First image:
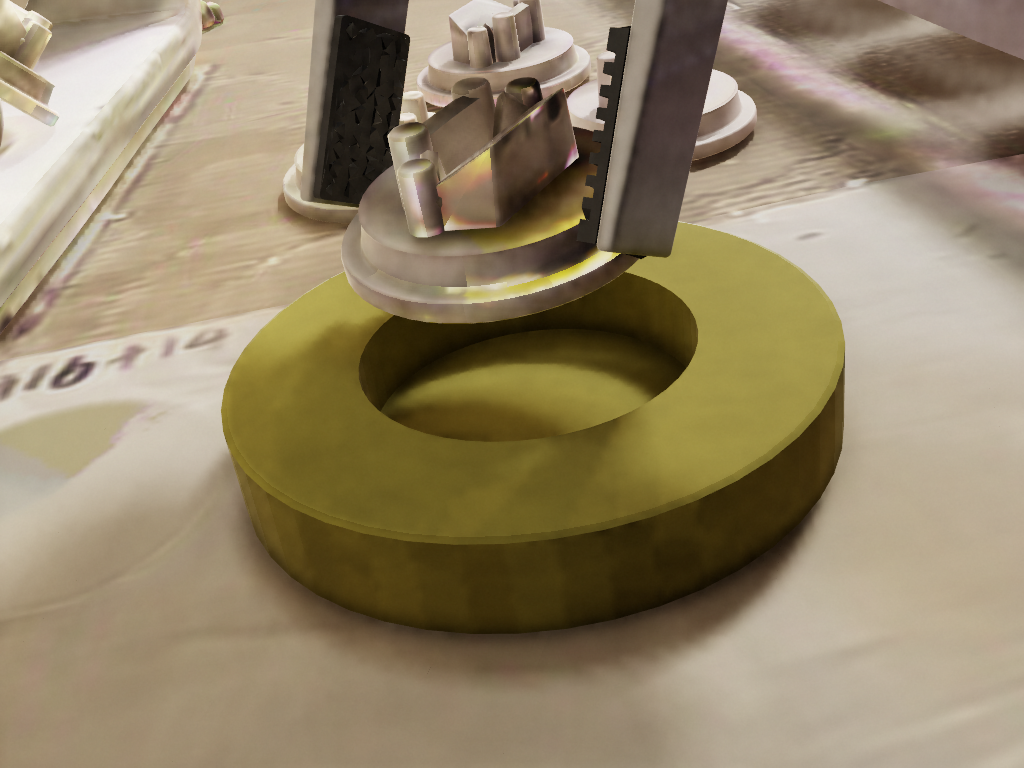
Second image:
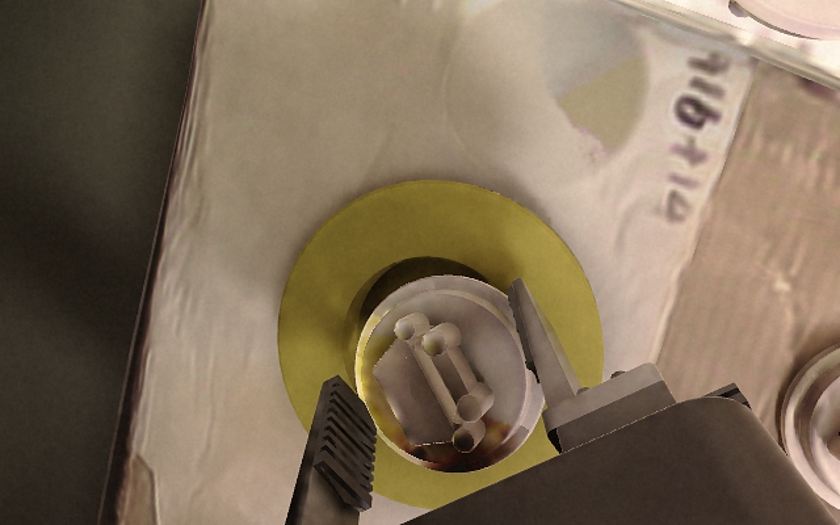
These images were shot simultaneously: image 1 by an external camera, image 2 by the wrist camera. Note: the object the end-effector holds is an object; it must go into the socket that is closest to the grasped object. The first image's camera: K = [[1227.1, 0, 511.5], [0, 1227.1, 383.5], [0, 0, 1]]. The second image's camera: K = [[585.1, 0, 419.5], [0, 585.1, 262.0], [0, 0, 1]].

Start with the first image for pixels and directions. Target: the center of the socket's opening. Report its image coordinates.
(526, 343)

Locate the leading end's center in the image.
(502, 235)

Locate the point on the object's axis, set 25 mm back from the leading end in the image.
(479, 126)

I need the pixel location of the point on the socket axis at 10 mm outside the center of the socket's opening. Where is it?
(520, 301)

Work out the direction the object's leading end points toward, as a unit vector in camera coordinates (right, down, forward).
[0.18, 0.80, 0.58]

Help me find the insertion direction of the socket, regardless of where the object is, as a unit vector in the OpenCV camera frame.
[0.13, 0.84, 0.52]

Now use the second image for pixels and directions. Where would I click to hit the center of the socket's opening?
(428, 348)

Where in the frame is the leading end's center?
(449, 371)

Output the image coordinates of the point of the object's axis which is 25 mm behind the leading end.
(429, 387)

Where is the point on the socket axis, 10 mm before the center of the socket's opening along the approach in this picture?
(421, 355)

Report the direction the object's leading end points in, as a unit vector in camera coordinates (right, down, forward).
[0.29, -0.01, 0.96]

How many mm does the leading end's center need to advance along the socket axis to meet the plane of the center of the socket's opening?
20 mm

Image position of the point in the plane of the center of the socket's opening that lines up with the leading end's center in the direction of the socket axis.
(459, 358)

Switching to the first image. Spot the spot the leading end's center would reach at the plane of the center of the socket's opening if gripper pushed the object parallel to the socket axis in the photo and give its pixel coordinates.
(514, 316)

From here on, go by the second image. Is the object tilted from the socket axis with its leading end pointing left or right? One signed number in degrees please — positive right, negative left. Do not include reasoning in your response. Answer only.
2

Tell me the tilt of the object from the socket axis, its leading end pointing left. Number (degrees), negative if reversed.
-2

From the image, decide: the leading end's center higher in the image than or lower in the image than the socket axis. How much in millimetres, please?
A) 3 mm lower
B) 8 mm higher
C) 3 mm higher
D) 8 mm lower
A

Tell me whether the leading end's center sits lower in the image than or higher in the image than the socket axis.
lower

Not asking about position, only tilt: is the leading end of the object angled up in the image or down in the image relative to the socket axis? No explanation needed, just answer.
down

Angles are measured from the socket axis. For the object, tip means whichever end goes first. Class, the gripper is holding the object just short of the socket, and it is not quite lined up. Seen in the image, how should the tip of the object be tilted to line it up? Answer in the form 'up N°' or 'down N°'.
up 4°

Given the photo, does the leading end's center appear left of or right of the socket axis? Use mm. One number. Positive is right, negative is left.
12

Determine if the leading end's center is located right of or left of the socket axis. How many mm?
right, 12 mm

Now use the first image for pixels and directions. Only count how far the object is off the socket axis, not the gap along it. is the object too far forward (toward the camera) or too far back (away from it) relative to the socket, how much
too far back, 12 mm

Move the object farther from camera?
No

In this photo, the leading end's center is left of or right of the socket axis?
left
